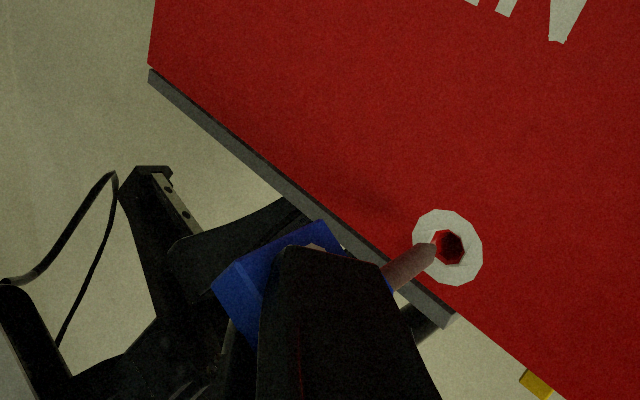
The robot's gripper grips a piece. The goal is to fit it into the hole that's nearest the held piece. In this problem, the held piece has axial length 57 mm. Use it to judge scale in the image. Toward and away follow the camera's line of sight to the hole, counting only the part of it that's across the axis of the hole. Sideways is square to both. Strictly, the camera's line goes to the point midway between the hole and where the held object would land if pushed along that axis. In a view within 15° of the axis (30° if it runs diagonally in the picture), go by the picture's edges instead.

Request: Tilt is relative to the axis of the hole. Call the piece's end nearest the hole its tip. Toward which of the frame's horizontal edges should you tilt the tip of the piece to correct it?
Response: Toward the bottom edge
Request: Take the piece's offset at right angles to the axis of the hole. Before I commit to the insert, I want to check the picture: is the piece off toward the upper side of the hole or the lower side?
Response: It's off toward the upper side in the picture.
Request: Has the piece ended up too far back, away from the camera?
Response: No
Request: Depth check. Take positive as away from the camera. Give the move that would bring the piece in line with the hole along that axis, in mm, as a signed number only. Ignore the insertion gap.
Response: +1.7
